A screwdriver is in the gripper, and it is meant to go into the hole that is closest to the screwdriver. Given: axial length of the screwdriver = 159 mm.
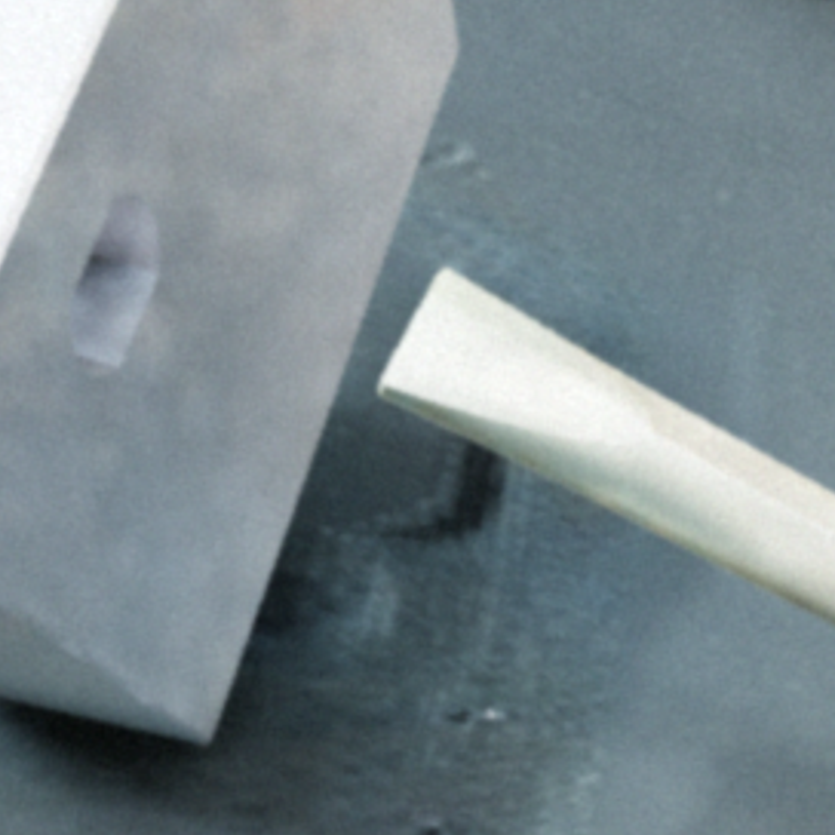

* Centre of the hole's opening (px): (117, 286)
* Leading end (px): (408, 329)
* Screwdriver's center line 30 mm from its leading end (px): (724, 501)
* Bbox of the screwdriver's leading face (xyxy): [374, 262, 442, 396]
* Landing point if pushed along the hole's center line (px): (109, 238)
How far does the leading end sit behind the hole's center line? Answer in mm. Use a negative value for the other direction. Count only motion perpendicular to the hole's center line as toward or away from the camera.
-2.8
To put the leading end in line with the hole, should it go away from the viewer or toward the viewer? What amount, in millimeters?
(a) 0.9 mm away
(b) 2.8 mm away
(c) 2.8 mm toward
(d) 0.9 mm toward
b
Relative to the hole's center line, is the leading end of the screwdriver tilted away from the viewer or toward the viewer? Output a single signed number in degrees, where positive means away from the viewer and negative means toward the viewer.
-10
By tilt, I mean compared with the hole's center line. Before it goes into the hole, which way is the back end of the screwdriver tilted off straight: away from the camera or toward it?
The back end is tilted 10° away from the camera.
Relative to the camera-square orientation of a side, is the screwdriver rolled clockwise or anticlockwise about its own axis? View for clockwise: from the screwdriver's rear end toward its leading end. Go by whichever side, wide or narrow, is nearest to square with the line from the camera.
Clockwise
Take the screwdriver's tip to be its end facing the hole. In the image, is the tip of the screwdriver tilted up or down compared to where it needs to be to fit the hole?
up
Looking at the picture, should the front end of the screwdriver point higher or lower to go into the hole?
lower
